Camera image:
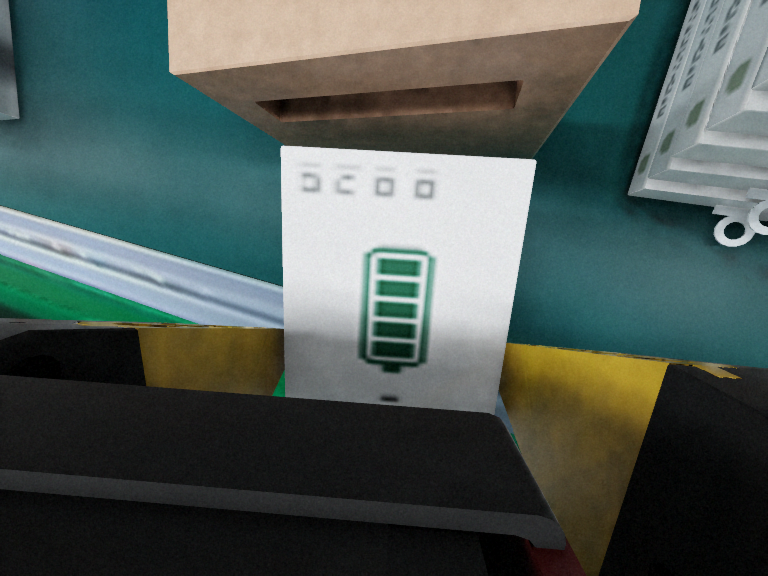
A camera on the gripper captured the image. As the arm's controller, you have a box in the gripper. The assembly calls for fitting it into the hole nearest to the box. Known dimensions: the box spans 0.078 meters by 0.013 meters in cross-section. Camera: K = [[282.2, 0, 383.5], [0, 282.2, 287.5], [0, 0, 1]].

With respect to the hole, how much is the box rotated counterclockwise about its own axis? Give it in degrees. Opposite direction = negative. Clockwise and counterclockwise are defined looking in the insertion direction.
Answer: -13
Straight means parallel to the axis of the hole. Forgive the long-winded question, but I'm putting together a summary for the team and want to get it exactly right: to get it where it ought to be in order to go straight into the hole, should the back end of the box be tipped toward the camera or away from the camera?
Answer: Toward
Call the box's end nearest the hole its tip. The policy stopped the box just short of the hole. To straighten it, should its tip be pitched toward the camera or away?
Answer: Its tip should be pitched away from the camera.
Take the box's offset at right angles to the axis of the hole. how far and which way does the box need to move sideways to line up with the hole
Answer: 9.7 mm left
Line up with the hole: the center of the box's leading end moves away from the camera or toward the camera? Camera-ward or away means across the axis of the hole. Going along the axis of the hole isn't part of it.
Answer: toward
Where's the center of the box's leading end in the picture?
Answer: (406, 156)
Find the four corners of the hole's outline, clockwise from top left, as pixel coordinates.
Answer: (253, 101), (524, 79), (513, 108), (281, 122)
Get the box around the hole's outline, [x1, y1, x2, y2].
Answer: [253, 79, 524, 122]
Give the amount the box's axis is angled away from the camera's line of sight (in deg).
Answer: 78
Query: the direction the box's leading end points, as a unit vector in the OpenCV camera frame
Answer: [0.06, -0.97, -0.22]
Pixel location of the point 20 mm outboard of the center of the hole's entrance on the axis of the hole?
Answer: (375, 172)
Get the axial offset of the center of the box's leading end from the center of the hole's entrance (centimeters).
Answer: 1.38
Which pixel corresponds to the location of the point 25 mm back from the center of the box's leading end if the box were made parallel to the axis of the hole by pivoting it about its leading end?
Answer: (400, 234)
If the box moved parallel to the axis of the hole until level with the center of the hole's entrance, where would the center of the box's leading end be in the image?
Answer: (409, 111)
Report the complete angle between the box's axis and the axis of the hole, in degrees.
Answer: 5
